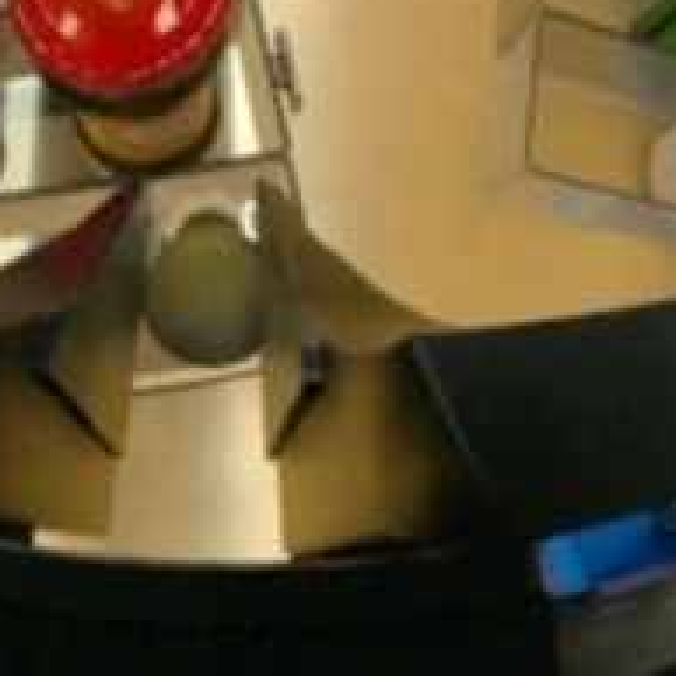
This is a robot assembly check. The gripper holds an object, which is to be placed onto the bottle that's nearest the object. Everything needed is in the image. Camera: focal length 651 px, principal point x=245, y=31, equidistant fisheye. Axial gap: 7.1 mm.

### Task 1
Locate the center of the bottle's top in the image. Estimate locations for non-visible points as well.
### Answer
x=209, y=233

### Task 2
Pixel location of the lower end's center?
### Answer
x=213, y=286

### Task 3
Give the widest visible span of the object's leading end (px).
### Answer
124

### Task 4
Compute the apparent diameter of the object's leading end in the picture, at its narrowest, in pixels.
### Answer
118

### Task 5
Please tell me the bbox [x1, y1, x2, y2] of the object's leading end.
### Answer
[152, 226, 275, 344]

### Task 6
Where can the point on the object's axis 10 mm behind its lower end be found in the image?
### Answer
x=212, y=294

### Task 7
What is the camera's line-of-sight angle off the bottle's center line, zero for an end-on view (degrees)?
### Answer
9

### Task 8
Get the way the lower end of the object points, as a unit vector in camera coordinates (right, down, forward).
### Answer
[-0.02, 0.21, 0.98]

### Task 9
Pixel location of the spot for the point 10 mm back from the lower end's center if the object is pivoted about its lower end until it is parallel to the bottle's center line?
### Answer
x=214, y=282

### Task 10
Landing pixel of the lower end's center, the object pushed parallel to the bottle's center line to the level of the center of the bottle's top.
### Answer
x=213, y=288

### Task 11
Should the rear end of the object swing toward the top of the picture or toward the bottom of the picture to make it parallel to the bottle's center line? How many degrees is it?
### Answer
14° up

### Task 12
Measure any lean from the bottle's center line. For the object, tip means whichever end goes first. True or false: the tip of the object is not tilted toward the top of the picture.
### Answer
False

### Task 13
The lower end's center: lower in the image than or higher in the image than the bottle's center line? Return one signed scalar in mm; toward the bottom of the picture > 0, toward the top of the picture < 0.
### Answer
13.0

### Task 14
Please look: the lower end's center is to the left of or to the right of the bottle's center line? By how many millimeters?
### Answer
1.0 mm right

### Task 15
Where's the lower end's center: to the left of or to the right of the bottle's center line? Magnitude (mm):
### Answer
1.0 mm right

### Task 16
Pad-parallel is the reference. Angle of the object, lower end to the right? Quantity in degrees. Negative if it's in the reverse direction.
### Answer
-1

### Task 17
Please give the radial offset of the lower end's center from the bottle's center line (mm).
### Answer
13.1
